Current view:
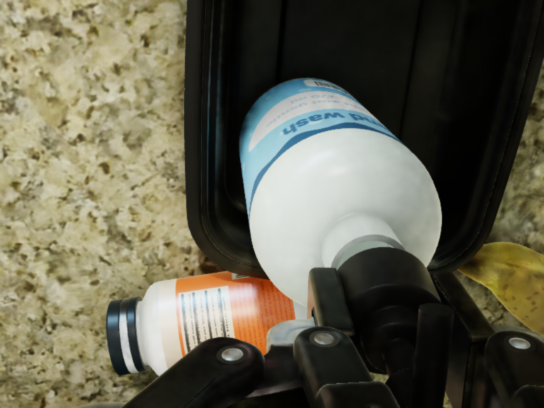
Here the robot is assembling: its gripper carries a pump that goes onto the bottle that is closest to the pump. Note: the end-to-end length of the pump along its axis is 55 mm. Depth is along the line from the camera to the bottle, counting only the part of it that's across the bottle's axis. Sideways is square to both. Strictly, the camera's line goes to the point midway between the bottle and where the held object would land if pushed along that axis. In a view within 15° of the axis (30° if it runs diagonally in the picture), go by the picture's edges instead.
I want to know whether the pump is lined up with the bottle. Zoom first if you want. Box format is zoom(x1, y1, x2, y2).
zoom(264, 128, 544, 408)
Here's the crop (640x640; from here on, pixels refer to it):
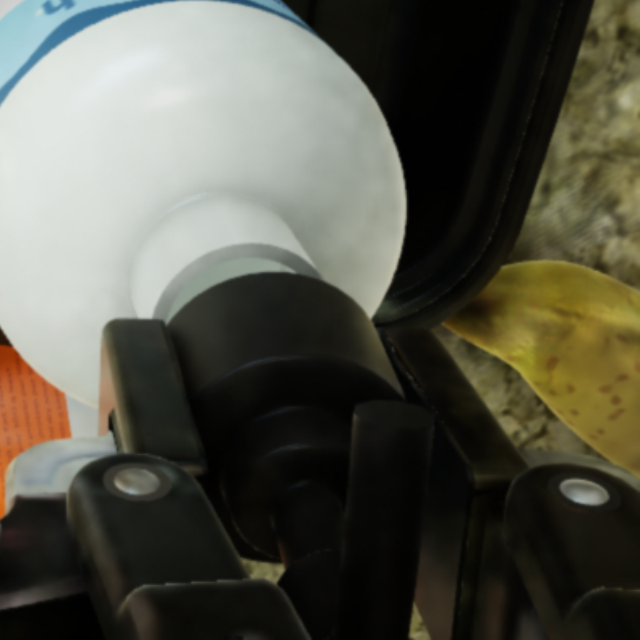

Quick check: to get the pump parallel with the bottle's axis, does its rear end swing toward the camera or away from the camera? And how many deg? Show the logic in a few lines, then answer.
If it were straight, the pump would be seen about 32° from end-on
It's seen about 34° from end-on
Its rear end leans 34 - 32 = 2° away from the camera, so its leading end points toward the camera
=> 2° toward

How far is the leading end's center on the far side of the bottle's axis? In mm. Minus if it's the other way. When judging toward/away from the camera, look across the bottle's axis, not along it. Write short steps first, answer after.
Leading end at (265, 369), bottle at (243, 329)
Gap along the axis ≈ 11.4 mm
Pushed straight on, it lands at (242, 326)
Its miss has a component of 2.7 px toward the camera
Scale that way ≈ 6.86 px/mm
Offset = 2.7 / 6.86 = 0.4 mm
=> -0.4

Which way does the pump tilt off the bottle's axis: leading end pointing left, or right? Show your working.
Leading end at (265, 369)
30 mm back along its center line: (313, 534)
If it were straight, that would be at (342, 514)
The difference has a component of 35.1 px left
At about 10.01 px/mm, that's 35.1 / 10.01 = 3.5 mm
Its rear end leans asin(3.5 / 30) = 7° that way, so its leading end points right
=> right
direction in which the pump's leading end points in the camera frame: [0.00, -0.42, 0.91]
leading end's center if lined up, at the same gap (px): (266, 372)
